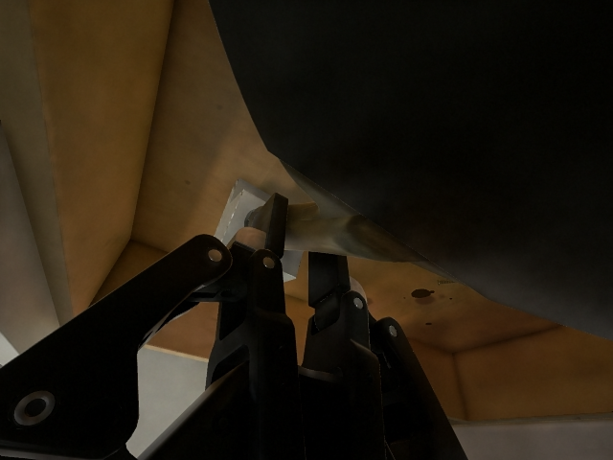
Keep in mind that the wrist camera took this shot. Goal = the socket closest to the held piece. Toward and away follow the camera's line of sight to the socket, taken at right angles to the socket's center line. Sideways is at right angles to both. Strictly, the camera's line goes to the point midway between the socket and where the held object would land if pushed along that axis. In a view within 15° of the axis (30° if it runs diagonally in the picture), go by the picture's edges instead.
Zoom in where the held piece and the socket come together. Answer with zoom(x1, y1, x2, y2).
zoom(220, 70, 470, 320)
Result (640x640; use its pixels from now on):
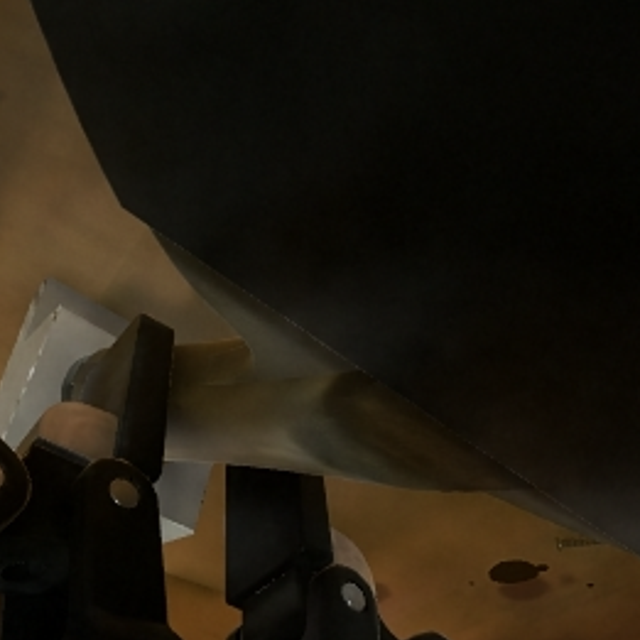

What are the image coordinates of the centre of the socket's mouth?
(126, 409)

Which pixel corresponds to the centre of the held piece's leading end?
(135, 404)

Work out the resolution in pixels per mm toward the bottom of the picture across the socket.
4.2

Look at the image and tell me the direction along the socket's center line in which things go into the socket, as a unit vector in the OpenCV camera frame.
[-0.55, 0.29, 0.78]

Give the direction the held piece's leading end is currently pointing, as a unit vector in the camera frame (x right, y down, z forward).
[-0.49, -0.01, 0.87]

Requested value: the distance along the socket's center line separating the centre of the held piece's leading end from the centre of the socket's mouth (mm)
4.5 mm

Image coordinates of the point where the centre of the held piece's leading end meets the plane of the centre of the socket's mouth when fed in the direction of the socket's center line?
(126, 410)

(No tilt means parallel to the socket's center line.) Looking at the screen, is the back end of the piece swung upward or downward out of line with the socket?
downward

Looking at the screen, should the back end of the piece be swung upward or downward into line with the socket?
upward

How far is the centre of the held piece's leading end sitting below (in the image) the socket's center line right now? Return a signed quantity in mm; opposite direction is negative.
0.1

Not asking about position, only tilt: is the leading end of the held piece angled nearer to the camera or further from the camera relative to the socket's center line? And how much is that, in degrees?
further, 14.0 degrees

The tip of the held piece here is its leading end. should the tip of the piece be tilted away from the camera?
no
